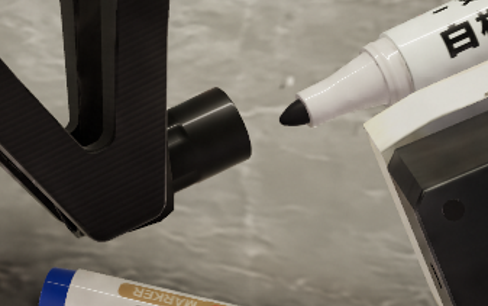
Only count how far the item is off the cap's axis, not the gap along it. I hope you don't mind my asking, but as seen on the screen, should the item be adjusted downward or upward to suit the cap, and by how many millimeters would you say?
Upward, 3.5 mm
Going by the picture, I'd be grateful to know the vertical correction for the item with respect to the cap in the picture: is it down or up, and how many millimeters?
Up, 3.5 mm
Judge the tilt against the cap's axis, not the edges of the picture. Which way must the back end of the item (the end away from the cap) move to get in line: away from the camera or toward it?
Away from the camera
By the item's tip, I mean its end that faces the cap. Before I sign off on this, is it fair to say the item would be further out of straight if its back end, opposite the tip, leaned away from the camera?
No
